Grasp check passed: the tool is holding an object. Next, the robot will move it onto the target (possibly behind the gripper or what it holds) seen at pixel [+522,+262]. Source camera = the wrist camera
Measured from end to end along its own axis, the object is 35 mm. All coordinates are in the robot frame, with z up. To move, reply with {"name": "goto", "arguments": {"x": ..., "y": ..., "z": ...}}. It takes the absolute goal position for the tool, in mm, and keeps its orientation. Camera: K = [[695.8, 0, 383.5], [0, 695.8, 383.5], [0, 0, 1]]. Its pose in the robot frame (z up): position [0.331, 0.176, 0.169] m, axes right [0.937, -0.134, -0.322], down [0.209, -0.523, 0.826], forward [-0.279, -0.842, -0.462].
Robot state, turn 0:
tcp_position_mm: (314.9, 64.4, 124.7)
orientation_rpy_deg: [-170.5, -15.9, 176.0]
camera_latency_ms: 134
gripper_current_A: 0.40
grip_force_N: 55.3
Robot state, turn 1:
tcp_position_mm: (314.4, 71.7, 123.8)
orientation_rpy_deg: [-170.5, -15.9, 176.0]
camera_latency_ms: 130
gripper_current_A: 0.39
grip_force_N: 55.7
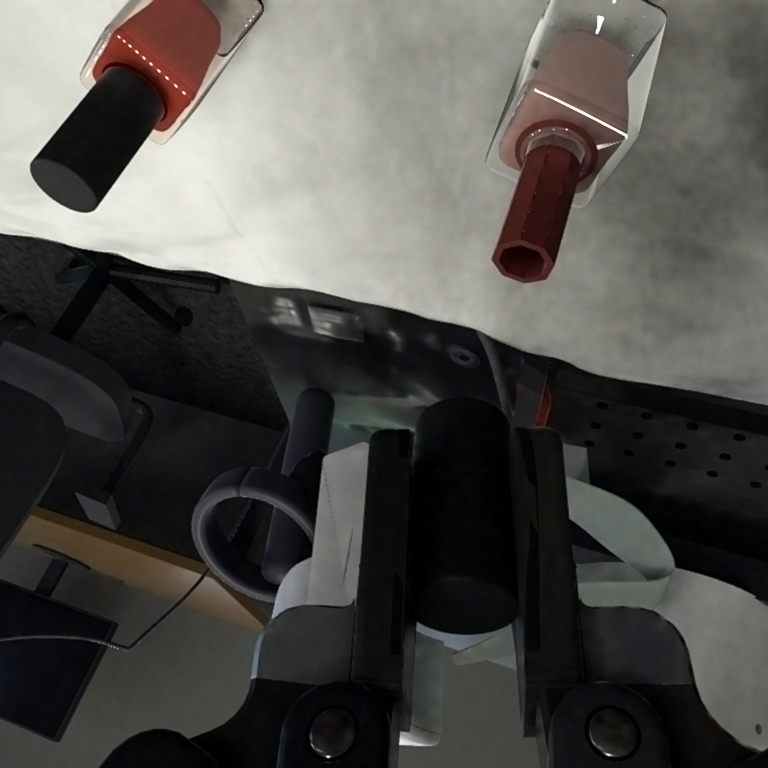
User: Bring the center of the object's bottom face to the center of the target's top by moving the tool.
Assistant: {"name": "goto", "arguments": {"x": 316.2, "y": 73.9, "z": 85.5}}
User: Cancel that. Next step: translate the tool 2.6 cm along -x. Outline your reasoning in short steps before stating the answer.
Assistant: Now at (314.4, 71.7, 123.8)
Move by (-26.0, 0.0, 0.0)
x: 314.4 - 26.0 = 288.4
y: 71.7 + 0.0 = 71.7
z: 123.8 + 0.0 = 123.8
Answer: {"name": "goto", "arguments": {"x": 288.4, "y": 71.7, "z": 123.8}}
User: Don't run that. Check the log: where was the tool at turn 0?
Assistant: (314.9, 64.4, 124.7)
